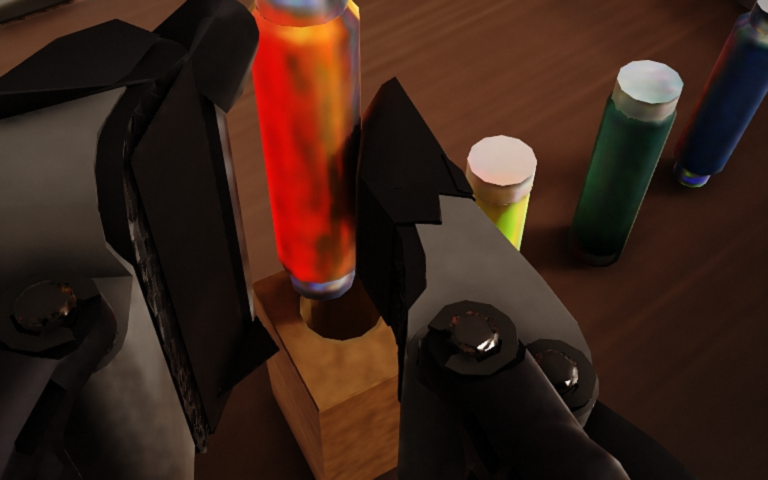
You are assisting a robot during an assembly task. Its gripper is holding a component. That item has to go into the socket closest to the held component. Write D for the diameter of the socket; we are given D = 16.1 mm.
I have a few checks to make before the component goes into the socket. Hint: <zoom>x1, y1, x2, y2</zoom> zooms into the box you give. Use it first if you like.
<zoom>120, 10, 510, 400</zoom>
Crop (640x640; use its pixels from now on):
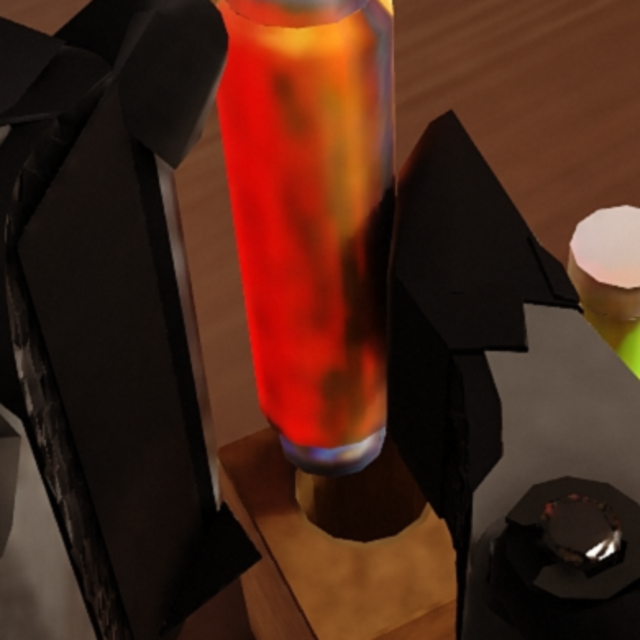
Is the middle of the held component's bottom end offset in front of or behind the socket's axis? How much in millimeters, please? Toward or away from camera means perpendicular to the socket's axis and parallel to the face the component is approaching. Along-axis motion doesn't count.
behind, 2.8 mm
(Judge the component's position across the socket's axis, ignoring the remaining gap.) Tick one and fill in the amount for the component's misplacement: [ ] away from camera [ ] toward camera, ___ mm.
Away from camera, 2.8 mm
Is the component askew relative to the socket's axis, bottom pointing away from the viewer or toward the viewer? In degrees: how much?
toward, 5°
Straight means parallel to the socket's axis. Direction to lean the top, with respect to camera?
Toward the camera.
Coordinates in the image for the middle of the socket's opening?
[363, 481]
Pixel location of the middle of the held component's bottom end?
[332, 435]
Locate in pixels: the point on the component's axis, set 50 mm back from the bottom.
[303, 57]
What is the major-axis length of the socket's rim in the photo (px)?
137 px
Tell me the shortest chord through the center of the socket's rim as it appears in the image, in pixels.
115 px
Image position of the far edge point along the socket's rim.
[360, 425]
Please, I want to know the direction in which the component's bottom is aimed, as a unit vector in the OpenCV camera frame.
[-0.01, 0.67, 0.74]
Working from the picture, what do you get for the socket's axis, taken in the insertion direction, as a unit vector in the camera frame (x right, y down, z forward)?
[-0.03, 0.60, 0.80]
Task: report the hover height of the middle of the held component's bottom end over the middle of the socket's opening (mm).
5.7 mm
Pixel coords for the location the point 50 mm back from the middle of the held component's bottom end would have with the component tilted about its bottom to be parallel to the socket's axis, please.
[309, 91]
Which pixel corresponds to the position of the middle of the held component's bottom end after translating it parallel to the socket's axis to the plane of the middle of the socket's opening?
[334, 462]
